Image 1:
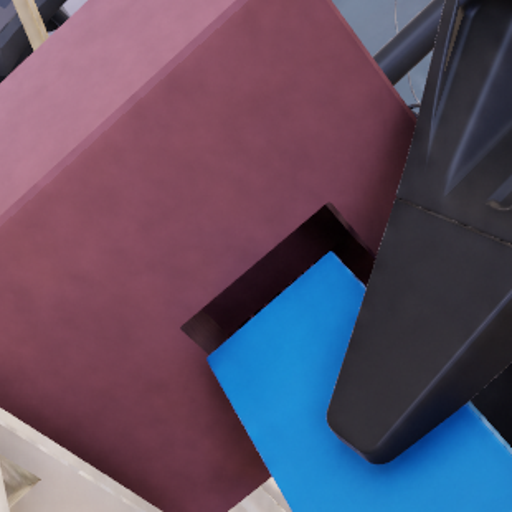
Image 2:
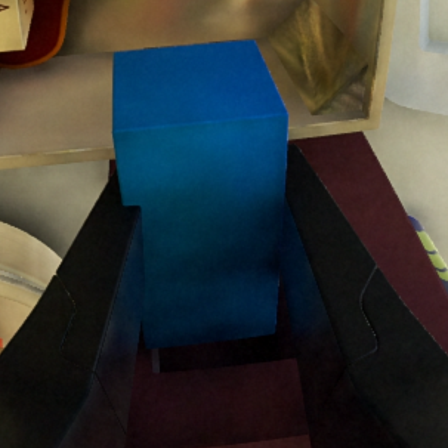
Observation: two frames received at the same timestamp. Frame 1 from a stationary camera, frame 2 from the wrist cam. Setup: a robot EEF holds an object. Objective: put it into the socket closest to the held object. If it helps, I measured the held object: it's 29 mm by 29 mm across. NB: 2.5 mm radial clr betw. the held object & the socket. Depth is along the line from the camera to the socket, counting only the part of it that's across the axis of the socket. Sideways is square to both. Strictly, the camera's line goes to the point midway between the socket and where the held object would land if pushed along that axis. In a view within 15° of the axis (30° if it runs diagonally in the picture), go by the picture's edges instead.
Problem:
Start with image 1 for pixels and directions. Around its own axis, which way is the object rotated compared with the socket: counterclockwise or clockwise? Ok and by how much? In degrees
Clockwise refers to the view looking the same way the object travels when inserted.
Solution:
Counterclockwise, 1 degree
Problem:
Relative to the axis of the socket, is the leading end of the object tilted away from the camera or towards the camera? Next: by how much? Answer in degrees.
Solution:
0 degrees
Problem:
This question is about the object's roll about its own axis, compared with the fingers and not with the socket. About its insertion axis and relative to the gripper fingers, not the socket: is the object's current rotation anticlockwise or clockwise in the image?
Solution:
anticlockwise
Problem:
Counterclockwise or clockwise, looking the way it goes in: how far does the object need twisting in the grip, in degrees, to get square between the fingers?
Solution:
clockwise, 6 degrees
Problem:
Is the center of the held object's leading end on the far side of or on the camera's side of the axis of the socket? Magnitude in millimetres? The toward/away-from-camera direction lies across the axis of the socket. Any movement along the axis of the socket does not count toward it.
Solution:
Far side, 4.1 mm
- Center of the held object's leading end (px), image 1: (310, 346)
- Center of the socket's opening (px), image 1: (304, 318)
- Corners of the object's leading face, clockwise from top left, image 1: (204, 357), (329, 249), (411, 335), (293, 433)
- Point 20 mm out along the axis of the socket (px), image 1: (354, 385)
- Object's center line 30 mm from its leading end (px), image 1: (391, 457)
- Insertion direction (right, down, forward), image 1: [-0.23, -0.50, 0.84]
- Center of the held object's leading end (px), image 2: (203, 295)
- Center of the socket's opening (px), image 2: (220, 308)
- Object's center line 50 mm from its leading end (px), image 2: (193, 119)
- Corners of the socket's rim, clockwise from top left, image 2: (147, 264), (277, 252), (305, 356), (152, 373)
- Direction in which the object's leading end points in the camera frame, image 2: [0.04, 0.86, 0.51]
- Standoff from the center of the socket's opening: 2.7 mm
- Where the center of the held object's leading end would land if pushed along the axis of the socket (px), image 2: (203, 302)
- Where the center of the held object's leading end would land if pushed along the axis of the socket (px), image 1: (304, 337)
